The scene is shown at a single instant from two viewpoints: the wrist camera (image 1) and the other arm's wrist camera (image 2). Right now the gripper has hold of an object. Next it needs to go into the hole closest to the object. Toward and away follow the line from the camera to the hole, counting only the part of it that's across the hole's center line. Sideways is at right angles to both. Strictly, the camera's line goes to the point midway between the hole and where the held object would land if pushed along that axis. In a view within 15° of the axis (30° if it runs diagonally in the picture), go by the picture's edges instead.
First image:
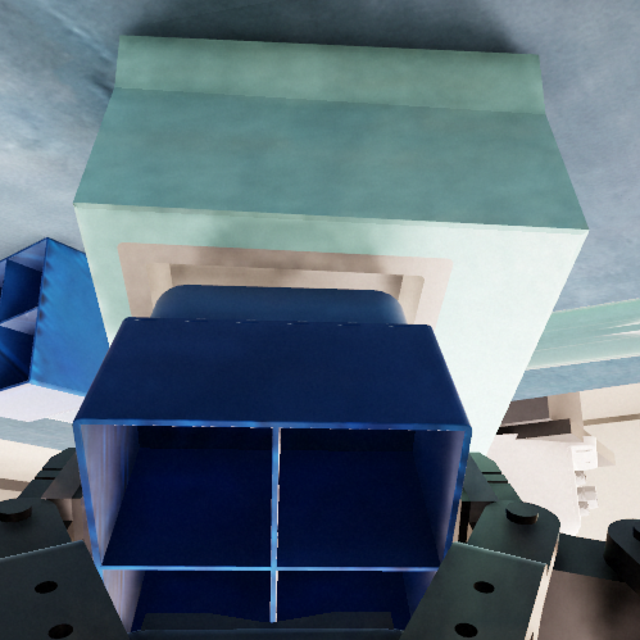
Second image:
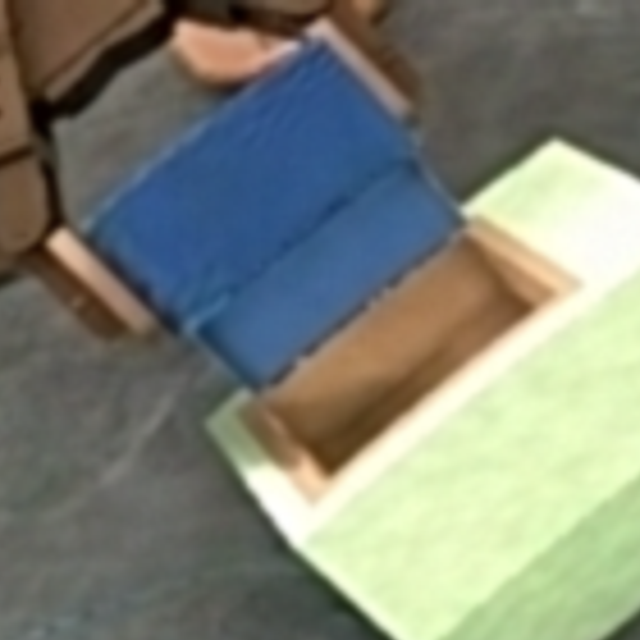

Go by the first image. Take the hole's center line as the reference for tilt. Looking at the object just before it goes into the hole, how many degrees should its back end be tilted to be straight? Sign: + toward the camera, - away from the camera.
-21°

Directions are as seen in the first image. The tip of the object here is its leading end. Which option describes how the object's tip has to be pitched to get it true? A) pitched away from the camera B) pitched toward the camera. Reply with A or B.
B

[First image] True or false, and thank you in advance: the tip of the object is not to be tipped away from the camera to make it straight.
True

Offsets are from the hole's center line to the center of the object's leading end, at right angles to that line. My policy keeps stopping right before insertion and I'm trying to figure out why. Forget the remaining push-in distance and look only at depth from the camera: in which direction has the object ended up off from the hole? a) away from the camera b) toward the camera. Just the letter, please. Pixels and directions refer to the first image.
b

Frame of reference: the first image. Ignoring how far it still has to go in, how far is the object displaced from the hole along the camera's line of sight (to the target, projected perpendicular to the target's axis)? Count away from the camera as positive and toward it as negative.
-3.2 mm

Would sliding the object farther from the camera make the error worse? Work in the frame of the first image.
No

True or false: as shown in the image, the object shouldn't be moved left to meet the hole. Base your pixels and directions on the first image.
True

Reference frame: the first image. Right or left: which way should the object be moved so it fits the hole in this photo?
right

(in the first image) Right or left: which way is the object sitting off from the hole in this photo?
left
